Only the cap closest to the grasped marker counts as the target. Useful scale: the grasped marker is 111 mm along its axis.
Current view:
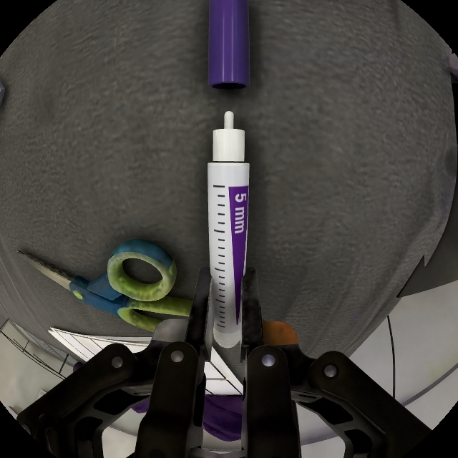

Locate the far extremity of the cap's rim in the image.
(229, 89)
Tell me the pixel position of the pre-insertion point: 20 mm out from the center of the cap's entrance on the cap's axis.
(229, 137)
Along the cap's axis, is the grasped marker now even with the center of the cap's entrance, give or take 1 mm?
no
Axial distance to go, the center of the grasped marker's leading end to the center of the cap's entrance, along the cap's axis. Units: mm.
10 mm
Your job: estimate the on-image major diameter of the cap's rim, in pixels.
35 px
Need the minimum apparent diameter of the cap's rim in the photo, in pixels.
6 px
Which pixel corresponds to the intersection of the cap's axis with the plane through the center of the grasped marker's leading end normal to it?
(229, 111)
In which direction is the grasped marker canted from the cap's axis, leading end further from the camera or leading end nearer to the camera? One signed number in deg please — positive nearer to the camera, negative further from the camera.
-11
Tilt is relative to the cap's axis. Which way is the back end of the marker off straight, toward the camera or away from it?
Toward the camera, by 11°.
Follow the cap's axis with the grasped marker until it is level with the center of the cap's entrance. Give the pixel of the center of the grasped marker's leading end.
(229, 85)
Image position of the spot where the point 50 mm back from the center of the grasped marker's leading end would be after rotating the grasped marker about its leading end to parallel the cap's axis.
(229, 230)
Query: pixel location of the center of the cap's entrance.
(229, 86)
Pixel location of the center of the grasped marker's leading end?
(229, 111)
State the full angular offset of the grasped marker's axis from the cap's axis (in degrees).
11 degrees
